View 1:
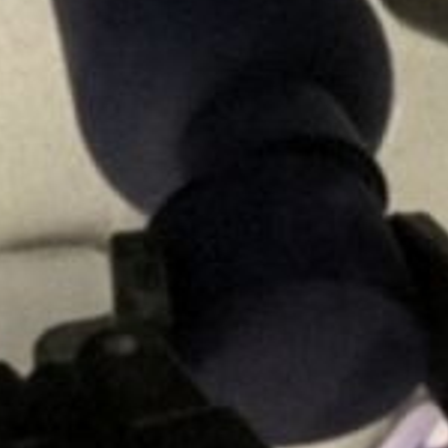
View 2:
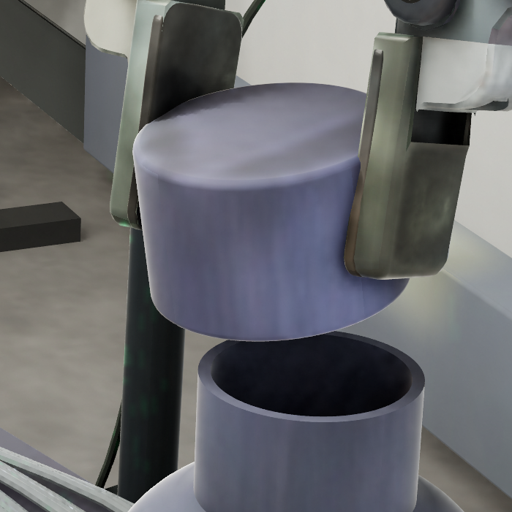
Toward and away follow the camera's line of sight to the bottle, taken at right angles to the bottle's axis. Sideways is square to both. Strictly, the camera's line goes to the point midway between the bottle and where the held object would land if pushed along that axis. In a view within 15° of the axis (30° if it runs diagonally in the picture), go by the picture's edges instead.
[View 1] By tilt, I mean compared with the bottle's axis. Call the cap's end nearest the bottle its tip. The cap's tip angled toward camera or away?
toward
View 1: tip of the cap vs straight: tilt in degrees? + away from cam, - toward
-5°
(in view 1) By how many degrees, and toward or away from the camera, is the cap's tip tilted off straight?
5 degrees, toward the camera.
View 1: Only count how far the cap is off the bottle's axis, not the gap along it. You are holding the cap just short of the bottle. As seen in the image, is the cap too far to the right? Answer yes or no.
No
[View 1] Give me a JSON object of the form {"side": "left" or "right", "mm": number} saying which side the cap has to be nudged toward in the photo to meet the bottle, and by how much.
{"side": "right", "mm": 7.1}
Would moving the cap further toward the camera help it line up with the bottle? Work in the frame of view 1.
No
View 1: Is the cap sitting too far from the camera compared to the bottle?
No
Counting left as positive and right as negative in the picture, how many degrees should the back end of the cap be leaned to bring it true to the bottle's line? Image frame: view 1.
-7°
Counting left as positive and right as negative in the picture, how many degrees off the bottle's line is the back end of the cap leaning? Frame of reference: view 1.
7°
